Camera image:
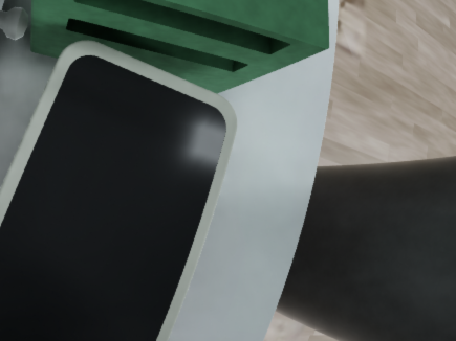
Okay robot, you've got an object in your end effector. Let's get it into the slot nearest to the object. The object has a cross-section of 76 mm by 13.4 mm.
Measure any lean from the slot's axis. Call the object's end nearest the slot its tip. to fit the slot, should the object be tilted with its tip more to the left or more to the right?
left
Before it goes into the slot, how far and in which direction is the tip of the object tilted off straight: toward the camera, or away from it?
7.9° away from the camera
